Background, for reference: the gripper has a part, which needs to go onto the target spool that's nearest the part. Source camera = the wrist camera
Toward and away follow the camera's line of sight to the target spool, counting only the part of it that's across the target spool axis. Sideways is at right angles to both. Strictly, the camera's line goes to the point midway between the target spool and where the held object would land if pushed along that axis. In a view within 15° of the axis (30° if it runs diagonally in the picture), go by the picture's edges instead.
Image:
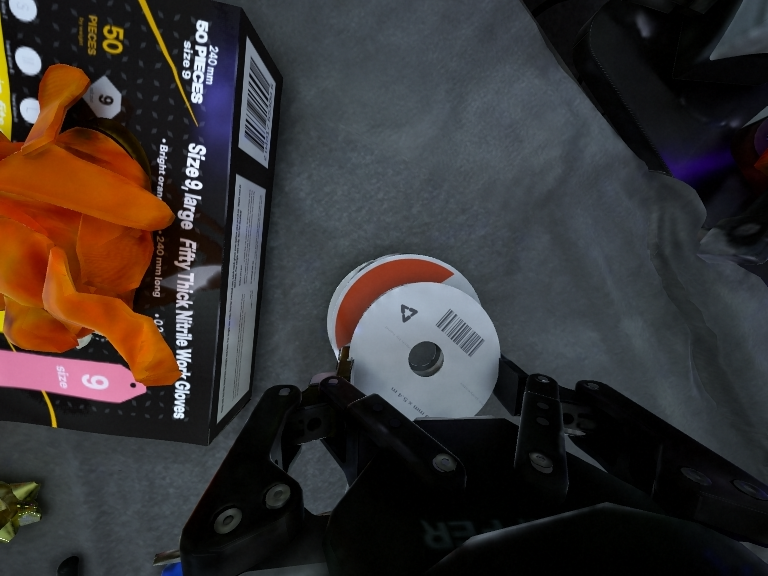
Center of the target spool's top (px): [408, 332]
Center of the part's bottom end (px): [419, 349]
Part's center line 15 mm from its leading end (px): [425, 356]
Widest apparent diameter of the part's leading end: 135 px
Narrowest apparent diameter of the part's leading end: 131 px
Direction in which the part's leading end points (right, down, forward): [-0.07, -0.01, 1.00]
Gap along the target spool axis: 8.8 mm
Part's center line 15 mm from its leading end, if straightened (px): [424, 360]
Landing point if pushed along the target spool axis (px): [417, 344]
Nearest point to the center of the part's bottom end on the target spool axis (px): [410, 336]
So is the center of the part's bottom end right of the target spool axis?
Yes
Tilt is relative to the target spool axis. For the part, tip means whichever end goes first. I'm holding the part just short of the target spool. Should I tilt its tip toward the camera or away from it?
Toward the camera.
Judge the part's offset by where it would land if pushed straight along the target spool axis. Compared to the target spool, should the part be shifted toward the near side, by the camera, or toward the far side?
Toward the near side, 10.1 mm.
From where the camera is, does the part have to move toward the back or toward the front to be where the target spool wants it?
front
